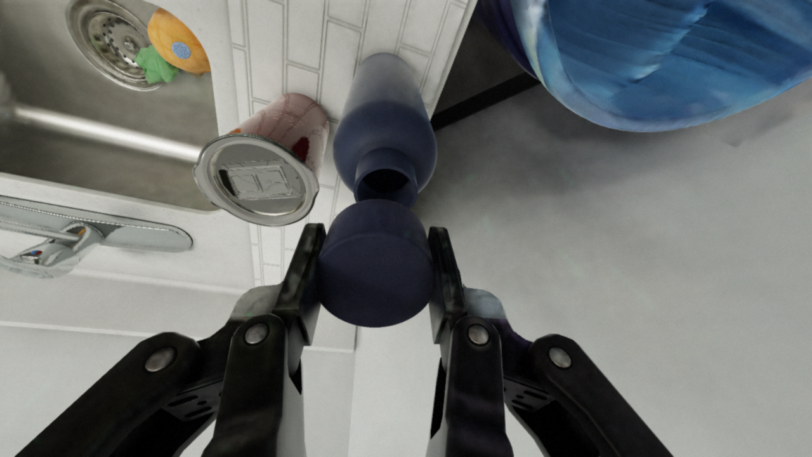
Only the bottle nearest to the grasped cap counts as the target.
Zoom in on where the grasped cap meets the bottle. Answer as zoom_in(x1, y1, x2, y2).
zoom_in(220, 80, 500, 360)
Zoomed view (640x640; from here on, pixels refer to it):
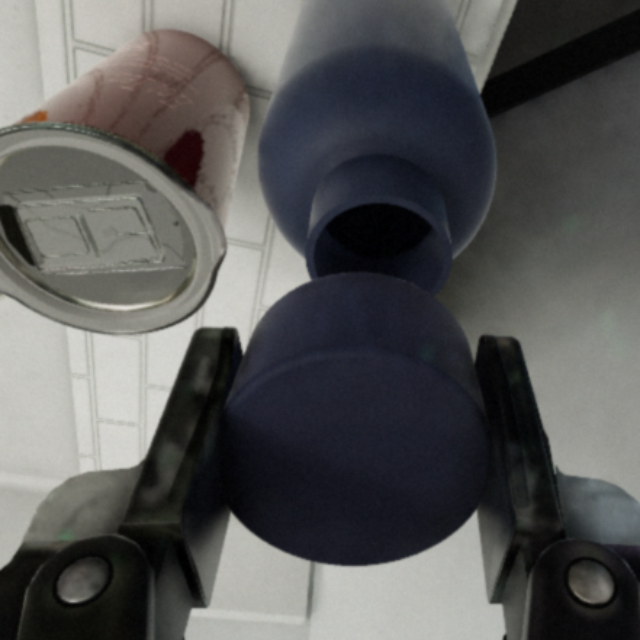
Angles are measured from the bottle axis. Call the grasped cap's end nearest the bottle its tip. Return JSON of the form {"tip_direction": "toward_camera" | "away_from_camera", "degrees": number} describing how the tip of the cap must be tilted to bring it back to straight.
{"tip_direction": "toward_camera", "degrees": 13}
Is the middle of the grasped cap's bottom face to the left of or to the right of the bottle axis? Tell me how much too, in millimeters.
left, 3.9 mm
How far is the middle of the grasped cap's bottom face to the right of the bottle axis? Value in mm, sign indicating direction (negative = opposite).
-3.9
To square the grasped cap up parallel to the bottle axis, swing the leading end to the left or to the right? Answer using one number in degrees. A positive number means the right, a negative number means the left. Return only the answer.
-1
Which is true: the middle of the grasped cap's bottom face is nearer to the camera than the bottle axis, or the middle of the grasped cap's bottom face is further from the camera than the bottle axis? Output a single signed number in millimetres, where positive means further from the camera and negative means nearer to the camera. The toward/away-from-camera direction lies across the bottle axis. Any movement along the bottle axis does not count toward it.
-5.0
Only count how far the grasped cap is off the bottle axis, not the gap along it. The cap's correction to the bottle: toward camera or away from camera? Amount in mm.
Away from camera, 5.0 mm.
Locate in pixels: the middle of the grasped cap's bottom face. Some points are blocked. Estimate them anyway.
[360, 374]
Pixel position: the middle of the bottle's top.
[379, 261]
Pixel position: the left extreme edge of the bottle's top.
[304, 260]
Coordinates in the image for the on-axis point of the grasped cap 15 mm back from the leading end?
[358, 422]
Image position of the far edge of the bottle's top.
[378, 318]
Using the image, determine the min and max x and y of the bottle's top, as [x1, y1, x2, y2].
[305, 194, 453, 317]
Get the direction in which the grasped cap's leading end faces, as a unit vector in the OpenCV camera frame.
[-0.06, -0.49, 0.87]
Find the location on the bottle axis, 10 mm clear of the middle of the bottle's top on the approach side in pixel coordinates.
[379, 285]
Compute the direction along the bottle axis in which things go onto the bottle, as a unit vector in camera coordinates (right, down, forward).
[-0.06, -0.67, 0.74]
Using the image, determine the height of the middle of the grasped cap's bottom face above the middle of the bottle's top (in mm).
44.4 mm
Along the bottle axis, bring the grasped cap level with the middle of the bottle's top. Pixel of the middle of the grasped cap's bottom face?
[363, 244]
